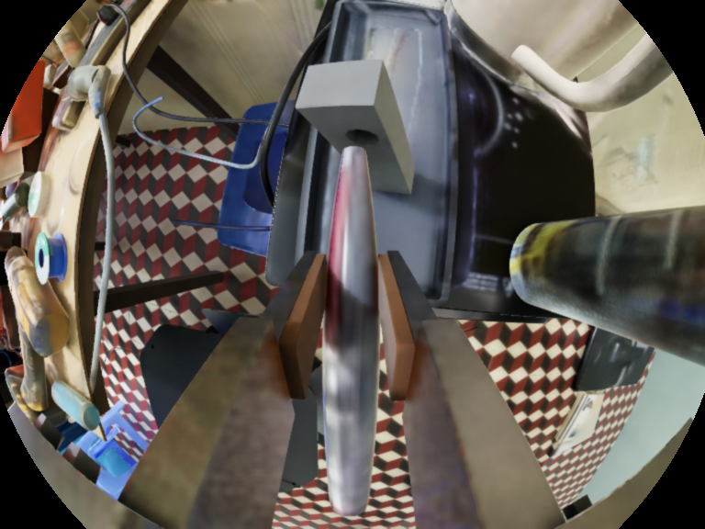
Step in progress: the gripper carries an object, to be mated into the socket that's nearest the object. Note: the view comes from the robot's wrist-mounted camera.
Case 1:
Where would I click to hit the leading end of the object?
(354, 151)
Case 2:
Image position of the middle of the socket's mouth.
(362, 137)
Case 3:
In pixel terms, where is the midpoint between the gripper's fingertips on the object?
(352, 274)
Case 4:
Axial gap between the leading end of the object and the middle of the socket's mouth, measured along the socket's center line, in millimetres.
6.9 mm
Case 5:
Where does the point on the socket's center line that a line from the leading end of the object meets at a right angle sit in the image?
(358, 154)
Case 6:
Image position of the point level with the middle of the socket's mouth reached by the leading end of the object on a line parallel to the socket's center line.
(357, 133)
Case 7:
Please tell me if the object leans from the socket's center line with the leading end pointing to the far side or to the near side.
Far side
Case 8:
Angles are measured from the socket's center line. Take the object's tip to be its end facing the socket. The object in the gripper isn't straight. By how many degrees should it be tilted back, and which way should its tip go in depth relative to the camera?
3°, tip toward the camera
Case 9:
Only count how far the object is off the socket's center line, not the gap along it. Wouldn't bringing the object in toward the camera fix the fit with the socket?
No
